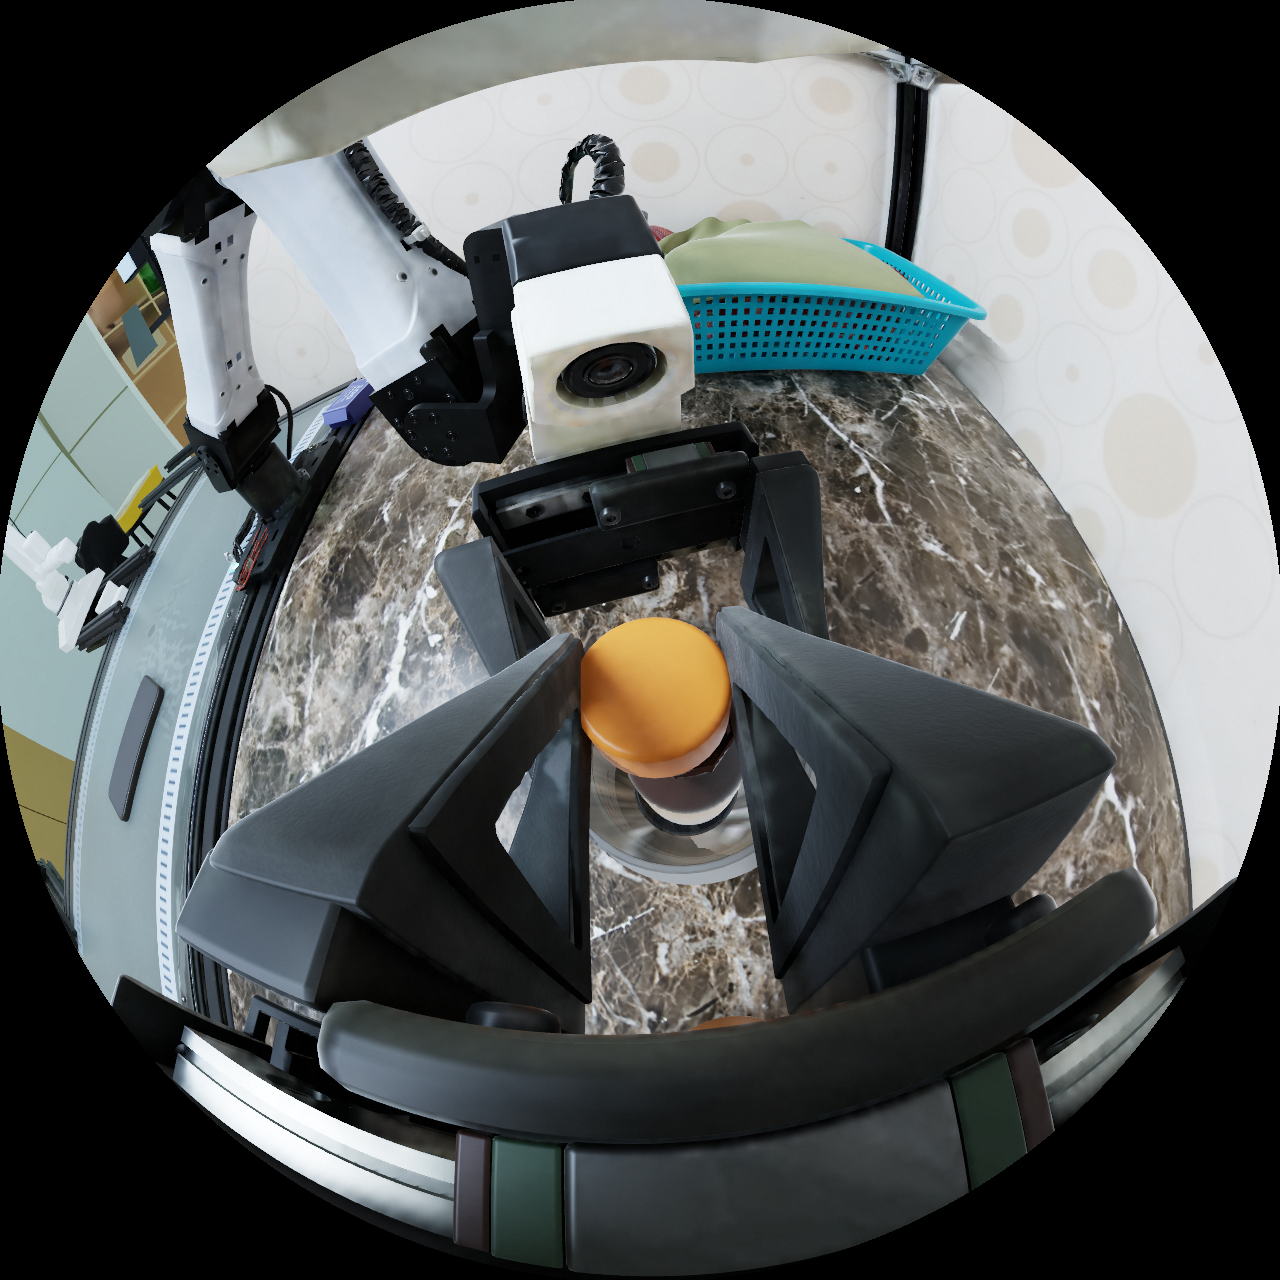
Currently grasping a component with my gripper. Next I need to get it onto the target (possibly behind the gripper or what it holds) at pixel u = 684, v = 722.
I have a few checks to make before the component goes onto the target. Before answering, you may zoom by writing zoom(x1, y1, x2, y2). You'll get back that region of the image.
zoom(570, 630, 800, 860)
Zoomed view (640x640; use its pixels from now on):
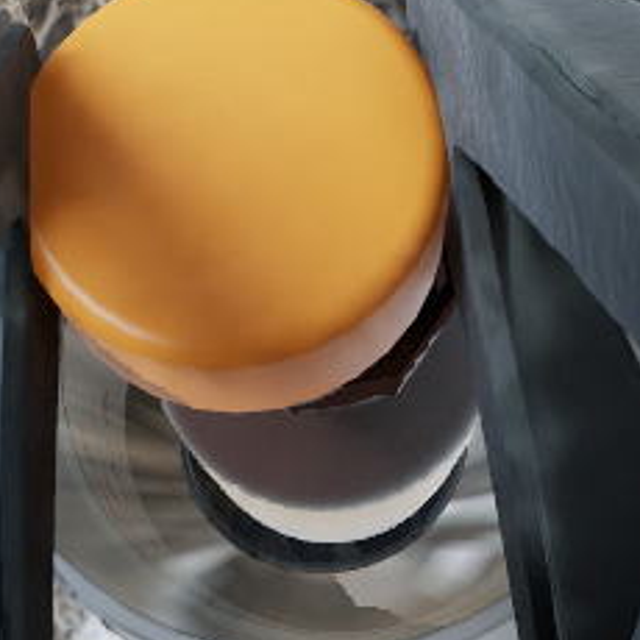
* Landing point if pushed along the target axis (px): [256, 273]
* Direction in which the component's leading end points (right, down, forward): [0.14, 0.52, 0.84]
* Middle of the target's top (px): [318, 256]

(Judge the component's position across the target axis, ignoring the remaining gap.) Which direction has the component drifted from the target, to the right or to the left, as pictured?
It has drifted to the left.

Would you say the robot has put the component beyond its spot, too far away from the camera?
No

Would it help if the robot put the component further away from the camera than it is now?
Yes

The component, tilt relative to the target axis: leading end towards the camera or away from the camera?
Towards

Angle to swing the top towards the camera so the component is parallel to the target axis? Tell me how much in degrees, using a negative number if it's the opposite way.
4
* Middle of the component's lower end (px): [242, 217]
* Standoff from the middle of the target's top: 16.5 mm
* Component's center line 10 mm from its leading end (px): [229, 165]
